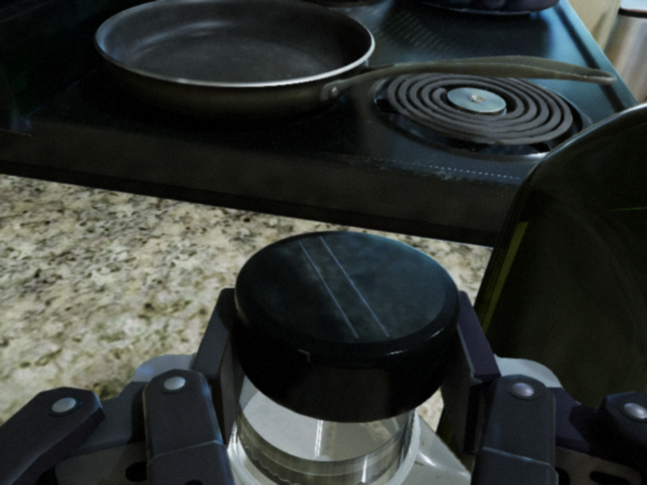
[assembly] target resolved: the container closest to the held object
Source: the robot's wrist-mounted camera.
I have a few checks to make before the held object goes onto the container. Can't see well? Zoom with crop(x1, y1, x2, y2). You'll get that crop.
crop(190, 135, 540, 485)
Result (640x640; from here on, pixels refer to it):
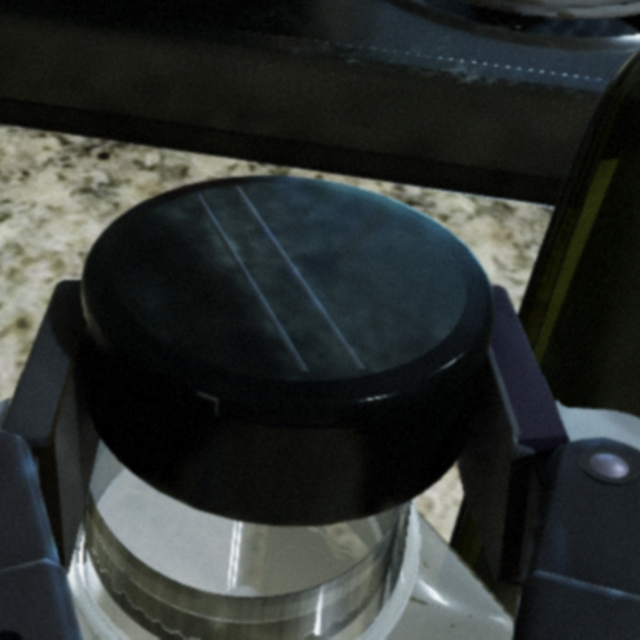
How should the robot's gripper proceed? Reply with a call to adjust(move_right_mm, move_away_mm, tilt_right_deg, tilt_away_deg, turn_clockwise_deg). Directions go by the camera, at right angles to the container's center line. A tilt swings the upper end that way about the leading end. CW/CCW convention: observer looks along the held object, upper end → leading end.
adjust(-3.7, -5.4, 1, -9, 0)
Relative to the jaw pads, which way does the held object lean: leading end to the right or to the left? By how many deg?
2° left
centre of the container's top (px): (246, 447)
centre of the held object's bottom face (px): (278, 380)
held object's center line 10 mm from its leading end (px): (283, 324)
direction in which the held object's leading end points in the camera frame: [-0.05, 0.87, 0.49]
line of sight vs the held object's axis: 50°
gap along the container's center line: 8.9 mm
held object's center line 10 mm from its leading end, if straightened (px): (284, 331)
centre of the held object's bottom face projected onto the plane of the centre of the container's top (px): (274, 420)
